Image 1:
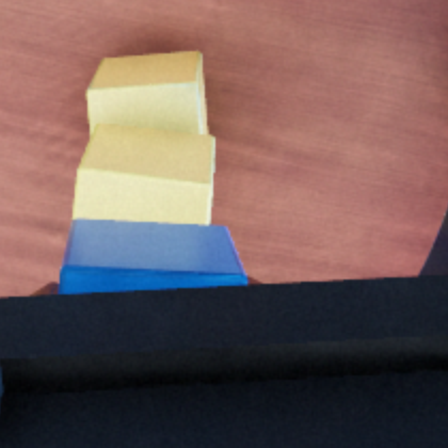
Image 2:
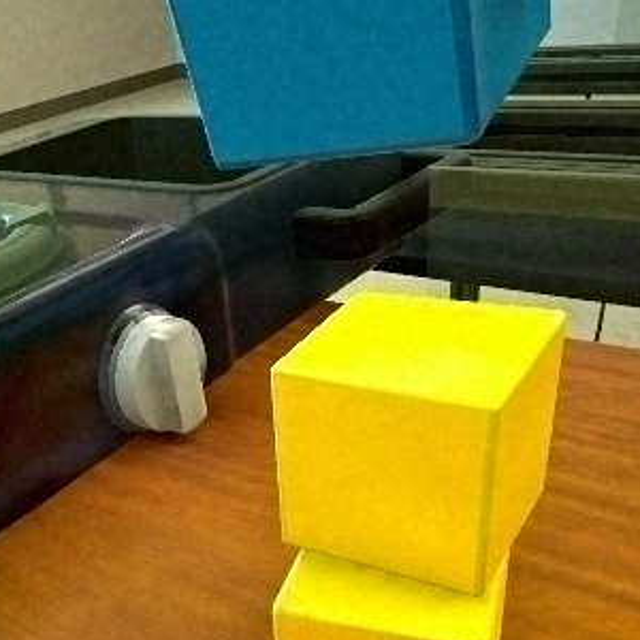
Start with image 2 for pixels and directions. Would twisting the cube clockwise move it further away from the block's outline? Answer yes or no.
No
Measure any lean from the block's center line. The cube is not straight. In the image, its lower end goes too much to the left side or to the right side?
right
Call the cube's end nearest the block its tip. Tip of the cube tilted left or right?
Right
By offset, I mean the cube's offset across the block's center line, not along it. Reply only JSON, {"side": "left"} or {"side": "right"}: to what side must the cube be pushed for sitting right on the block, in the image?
{"side": "right"}
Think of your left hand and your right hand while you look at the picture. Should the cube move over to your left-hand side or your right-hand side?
It should move over to the right-hand side.
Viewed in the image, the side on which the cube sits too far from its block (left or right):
Left
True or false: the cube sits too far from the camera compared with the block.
False
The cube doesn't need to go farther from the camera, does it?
Yes, it does.
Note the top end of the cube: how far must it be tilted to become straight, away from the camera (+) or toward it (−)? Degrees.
9.3°
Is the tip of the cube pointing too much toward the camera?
No
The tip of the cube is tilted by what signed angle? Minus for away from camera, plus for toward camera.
-9.3°
